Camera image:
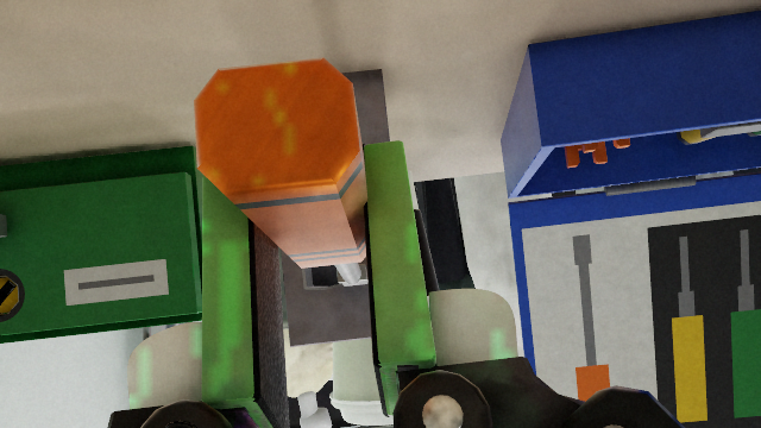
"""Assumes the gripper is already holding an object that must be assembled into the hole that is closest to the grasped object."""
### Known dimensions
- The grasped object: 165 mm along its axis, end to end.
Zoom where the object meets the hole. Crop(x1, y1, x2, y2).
crop(270, 200, 420, 350)
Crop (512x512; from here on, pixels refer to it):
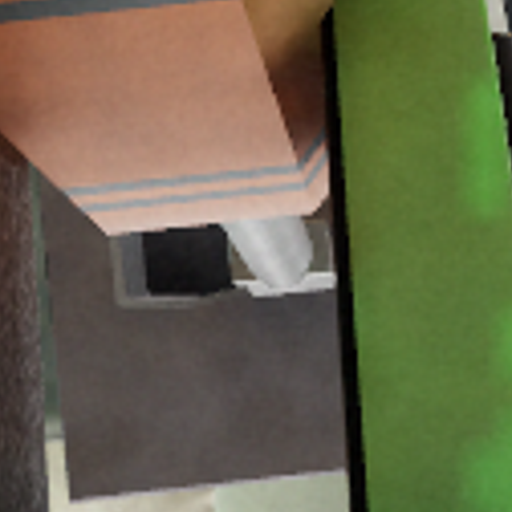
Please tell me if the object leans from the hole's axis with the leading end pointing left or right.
right
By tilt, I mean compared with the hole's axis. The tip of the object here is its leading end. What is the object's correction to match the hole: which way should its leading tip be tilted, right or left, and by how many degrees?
Left, 1.9 degrees
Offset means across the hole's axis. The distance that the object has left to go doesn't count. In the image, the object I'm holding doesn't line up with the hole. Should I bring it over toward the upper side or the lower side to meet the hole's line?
upper
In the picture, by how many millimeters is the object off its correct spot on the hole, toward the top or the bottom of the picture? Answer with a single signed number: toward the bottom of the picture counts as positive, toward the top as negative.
+3.0 mm
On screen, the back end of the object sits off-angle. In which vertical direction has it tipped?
Up
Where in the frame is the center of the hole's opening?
(183, 252)
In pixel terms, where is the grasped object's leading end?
(294, 282)
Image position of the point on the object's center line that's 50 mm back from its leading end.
(260, 215)
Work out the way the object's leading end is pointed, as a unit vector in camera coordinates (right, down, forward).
[0.02, 0.20, 0.98]
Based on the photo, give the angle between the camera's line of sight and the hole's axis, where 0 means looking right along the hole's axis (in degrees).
3.9 degrees
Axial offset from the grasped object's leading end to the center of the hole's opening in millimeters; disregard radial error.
Can't tell exactly when looking along the axis: probably 0 to 16 mm. A side view would settle it.
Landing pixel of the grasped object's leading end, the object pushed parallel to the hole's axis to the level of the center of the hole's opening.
(294, 282)
